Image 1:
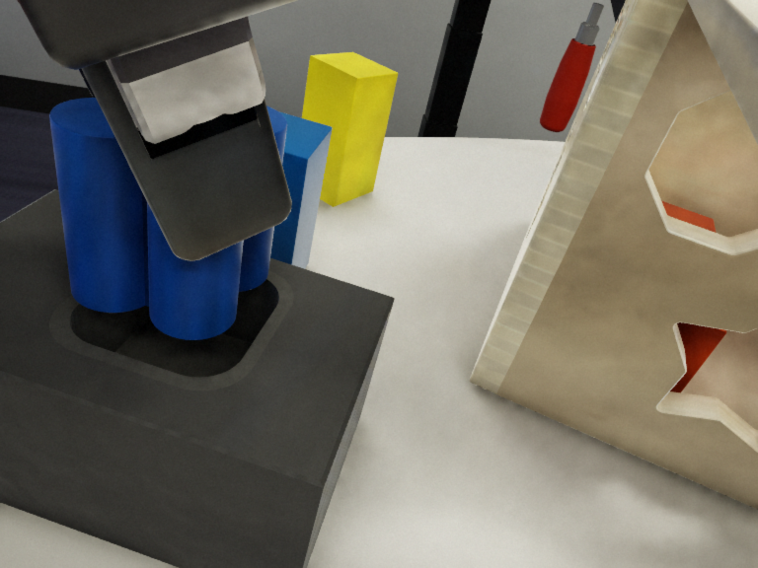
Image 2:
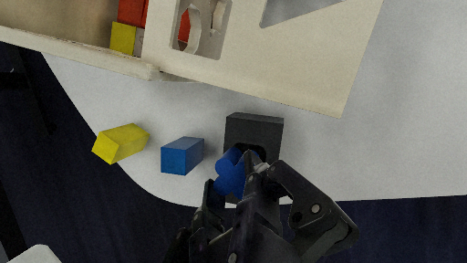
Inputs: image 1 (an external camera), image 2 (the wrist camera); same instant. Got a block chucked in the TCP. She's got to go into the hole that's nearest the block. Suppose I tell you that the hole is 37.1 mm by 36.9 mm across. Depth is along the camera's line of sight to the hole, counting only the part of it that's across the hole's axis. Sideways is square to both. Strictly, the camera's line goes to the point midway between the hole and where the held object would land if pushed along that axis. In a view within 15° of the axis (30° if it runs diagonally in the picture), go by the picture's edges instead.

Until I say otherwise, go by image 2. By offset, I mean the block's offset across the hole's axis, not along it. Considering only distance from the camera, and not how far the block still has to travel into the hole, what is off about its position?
It is too far from the camera
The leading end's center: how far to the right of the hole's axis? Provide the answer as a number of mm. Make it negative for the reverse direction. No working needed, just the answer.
-3.7
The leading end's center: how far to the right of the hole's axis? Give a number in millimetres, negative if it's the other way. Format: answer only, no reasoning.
-3.7
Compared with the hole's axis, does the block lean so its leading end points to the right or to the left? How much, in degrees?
1° right
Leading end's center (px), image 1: [176, 278]
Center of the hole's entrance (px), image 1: [182, 305]
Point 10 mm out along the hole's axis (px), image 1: [182, 269]
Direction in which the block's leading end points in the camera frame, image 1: [-0.21, 0.79, 0.58]
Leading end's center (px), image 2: [241, 164]
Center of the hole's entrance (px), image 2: [247, 161]
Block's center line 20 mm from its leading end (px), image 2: [237, 171]
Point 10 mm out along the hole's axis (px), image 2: [246, 164]
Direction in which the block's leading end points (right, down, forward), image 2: [0.22, -0.18, 0.96]
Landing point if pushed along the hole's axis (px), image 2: [241, 164]
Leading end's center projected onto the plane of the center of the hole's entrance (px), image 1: [176, 285]
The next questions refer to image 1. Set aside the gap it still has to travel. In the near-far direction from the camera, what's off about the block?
It's too far from the camera.
